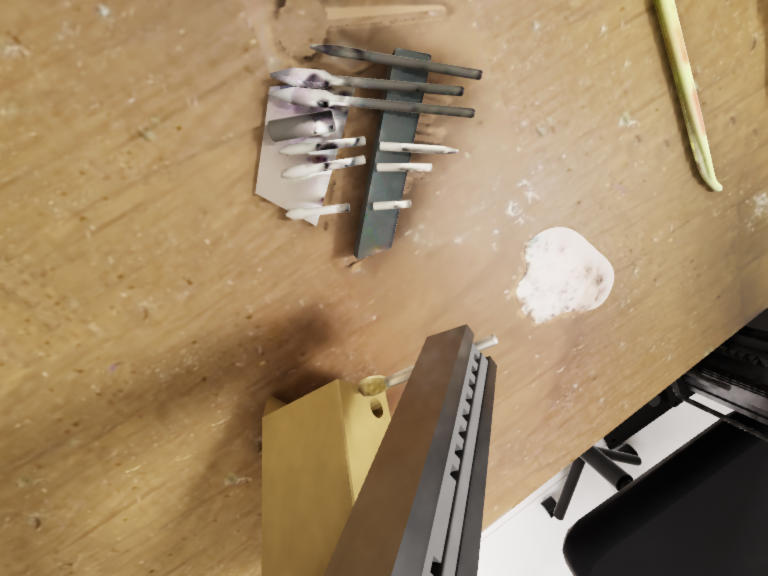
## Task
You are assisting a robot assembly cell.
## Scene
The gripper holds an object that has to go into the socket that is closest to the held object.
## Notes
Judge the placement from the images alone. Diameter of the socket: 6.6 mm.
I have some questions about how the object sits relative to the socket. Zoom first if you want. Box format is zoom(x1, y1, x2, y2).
zoom(290, 360, 420, 490)
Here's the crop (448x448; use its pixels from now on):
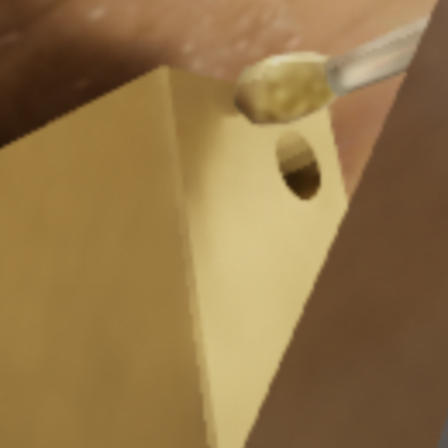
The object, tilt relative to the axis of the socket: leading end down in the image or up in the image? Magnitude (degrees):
Up, 3°
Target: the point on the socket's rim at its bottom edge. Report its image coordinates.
(312, 199)
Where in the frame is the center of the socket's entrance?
(298, 164)
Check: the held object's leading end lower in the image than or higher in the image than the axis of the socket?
Higher
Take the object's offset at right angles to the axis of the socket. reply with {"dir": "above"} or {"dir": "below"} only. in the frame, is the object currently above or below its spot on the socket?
{"dir": "above"}
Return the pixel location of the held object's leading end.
(242, 103)
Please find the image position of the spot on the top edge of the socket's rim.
(284, 130)
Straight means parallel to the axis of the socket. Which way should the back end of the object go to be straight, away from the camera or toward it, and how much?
Away from the camera, 4 degrees.
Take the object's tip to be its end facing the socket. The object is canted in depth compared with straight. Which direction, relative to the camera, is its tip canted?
Away from the camera
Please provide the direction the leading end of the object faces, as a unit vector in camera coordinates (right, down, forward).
[-0.77, 0.44, 0.46]
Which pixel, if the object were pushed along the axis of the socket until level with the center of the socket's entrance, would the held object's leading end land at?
(229, 110)
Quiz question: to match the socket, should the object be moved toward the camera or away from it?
Away from it
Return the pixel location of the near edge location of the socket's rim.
(280, 174)
